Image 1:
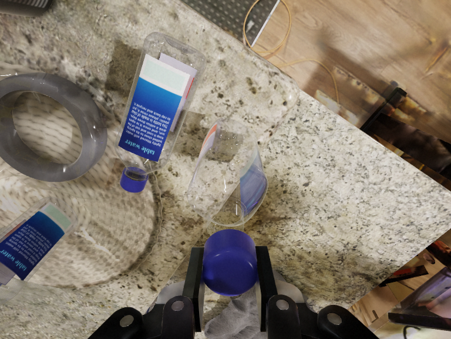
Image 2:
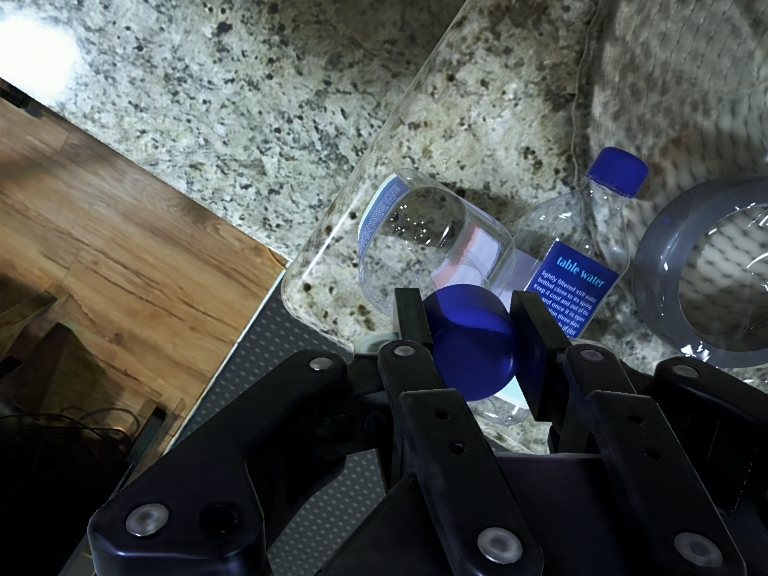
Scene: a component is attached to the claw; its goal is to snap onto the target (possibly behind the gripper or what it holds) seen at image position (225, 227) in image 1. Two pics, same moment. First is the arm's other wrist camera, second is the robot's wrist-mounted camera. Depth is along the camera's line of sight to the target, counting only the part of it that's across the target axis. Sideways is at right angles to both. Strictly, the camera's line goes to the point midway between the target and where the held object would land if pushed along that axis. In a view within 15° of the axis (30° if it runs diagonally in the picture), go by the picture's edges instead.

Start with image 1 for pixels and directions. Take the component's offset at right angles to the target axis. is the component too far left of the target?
no
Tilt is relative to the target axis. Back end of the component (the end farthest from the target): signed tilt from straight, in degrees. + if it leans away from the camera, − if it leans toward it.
-8°
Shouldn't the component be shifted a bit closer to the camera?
No
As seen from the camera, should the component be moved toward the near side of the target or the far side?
far
